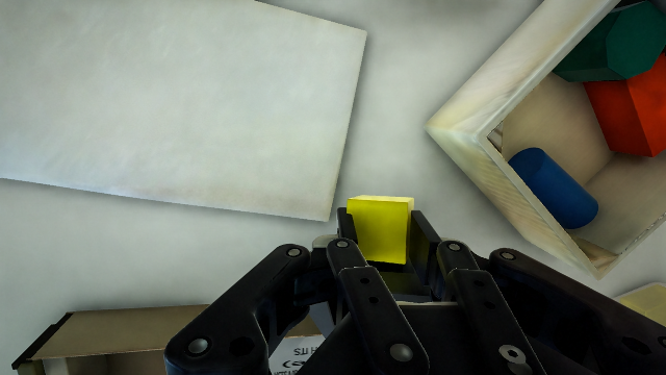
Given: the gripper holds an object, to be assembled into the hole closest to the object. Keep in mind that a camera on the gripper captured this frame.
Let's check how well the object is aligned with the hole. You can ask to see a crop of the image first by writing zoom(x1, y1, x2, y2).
zoom(280, 140, 450, 310)
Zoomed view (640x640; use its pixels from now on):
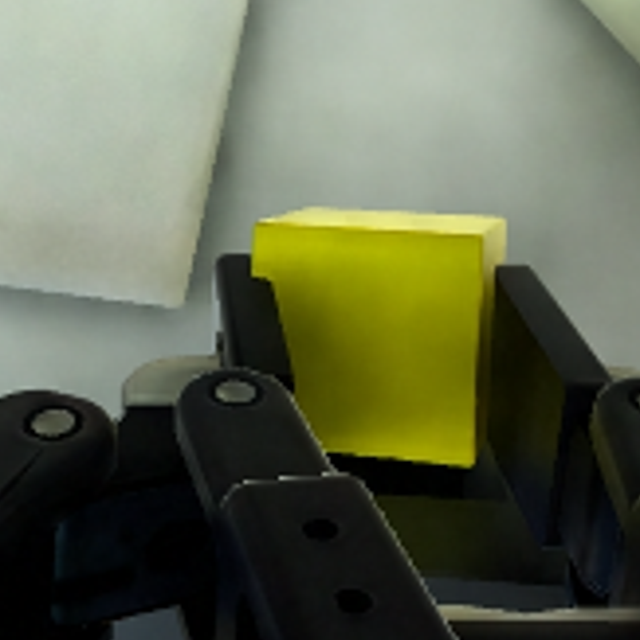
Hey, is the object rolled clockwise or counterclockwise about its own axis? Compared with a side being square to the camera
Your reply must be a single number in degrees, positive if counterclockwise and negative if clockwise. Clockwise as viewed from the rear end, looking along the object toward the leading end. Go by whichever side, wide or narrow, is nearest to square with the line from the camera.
-10
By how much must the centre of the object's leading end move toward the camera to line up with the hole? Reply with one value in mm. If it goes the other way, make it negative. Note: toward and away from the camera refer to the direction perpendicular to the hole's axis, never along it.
-10.7
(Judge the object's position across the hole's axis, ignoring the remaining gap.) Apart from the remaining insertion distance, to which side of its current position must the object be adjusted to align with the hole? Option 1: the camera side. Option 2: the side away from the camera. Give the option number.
2
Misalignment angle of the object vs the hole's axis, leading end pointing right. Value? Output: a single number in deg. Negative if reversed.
3
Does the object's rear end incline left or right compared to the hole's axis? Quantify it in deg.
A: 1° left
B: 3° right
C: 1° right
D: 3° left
D
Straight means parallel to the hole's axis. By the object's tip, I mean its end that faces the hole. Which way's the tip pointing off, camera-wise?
Toward the camera.
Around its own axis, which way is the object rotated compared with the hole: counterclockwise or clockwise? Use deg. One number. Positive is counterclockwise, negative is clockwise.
-16
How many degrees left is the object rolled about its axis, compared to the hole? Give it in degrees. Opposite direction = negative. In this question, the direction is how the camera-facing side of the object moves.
16
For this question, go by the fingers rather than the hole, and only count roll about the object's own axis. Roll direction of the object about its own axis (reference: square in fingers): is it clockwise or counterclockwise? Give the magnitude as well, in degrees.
clockwise, 22°
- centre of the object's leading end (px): [378, 428]
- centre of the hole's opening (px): [378, 438]
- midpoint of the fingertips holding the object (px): [364, 318]
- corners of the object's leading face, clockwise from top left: [245, 443], [301, 395], [497, 415], [474, 470]
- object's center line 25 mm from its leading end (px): [385, 250]
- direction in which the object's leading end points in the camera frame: [-0.03, 1.00, 0.06]
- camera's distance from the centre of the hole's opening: 18.9 cm
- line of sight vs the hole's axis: 64°
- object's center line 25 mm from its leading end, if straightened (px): [394, 259]
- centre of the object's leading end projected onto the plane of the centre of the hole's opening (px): [374, 472]
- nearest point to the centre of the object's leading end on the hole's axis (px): [382, 397]
